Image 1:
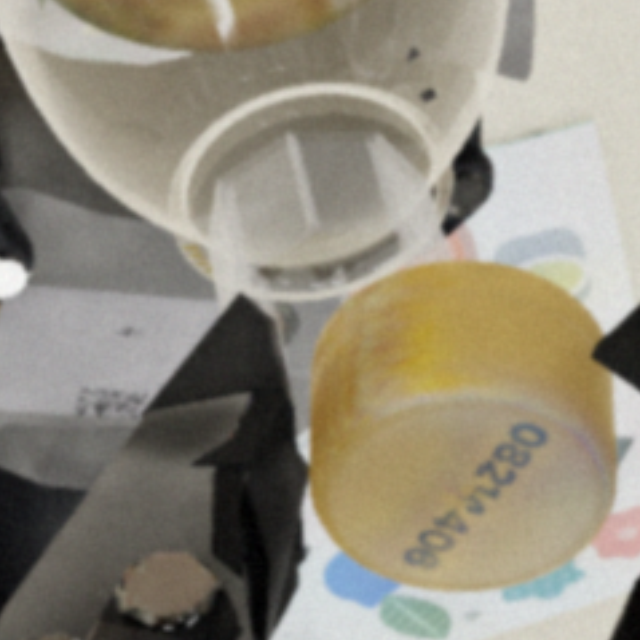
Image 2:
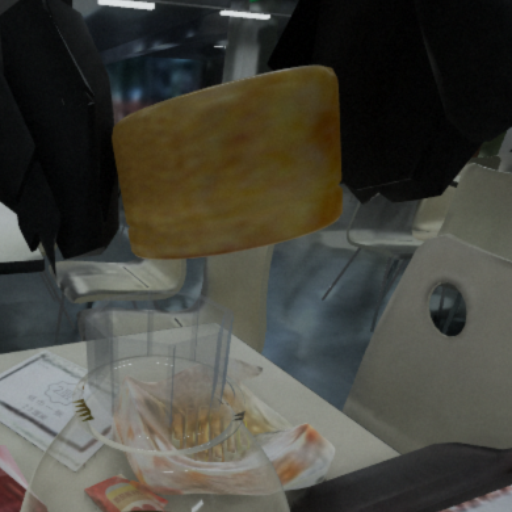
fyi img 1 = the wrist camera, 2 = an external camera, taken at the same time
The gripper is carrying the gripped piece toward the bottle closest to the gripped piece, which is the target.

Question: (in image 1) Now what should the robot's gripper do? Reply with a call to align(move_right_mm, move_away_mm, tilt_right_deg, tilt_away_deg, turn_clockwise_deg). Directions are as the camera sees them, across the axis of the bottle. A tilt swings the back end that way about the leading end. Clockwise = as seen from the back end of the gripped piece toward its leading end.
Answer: align(-9.8, -0.2, 12, 7, 0)
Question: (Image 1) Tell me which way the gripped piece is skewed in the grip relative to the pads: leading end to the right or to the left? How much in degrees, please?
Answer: right, 1°
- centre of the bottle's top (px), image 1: (339,304)
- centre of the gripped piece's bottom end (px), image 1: (461,369)
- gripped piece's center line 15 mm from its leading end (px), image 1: (463,482)
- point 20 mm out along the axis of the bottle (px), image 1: (380,453)
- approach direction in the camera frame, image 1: [-0.23, -0.73, 0.65]
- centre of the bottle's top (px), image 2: (159,314)
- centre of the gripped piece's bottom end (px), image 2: (230,232)
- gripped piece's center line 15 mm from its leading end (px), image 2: (217,116)
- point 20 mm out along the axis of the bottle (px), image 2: (165,178)
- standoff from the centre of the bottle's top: 12.6 mm
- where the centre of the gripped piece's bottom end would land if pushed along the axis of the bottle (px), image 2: (220,313)
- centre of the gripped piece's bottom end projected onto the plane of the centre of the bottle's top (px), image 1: (433,278)
